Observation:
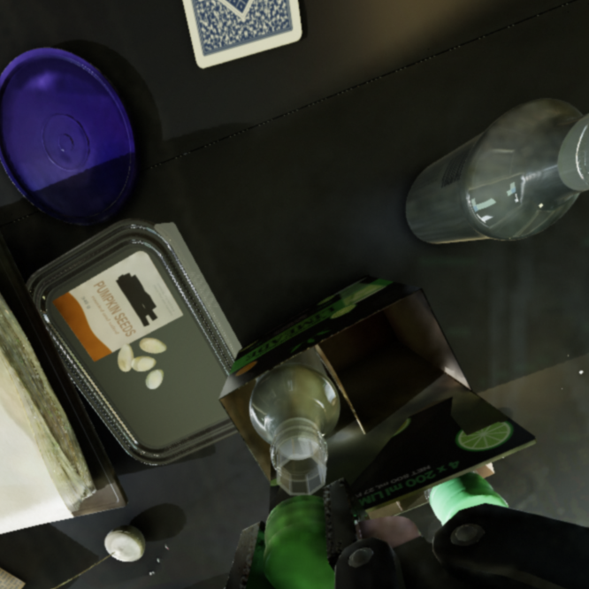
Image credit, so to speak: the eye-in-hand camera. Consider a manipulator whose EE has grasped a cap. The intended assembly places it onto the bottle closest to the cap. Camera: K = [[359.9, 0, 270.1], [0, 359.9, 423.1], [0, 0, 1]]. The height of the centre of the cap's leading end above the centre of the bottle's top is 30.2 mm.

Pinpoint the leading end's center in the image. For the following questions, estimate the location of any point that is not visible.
[305, 528]

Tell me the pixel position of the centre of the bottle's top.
[301, 475]

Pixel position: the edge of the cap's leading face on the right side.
[346, 524]

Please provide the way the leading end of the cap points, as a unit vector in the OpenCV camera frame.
[0.02, -0.38, 0.92]

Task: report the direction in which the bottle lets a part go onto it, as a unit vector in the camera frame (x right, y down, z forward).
[0.02, -0.42, 0.91]

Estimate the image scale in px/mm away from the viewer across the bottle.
2.2

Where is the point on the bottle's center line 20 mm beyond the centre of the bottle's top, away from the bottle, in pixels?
[304, 508]

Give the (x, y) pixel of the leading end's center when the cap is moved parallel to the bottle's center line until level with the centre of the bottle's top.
[300, 475]

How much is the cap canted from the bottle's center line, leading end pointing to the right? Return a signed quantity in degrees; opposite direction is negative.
0

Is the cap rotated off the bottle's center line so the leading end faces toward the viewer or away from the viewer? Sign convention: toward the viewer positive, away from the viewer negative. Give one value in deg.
-2

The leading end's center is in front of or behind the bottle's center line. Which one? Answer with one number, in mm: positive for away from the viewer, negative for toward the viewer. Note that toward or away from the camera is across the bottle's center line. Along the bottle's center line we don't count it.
0

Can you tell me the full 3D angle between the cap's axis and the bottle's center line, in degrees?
2°
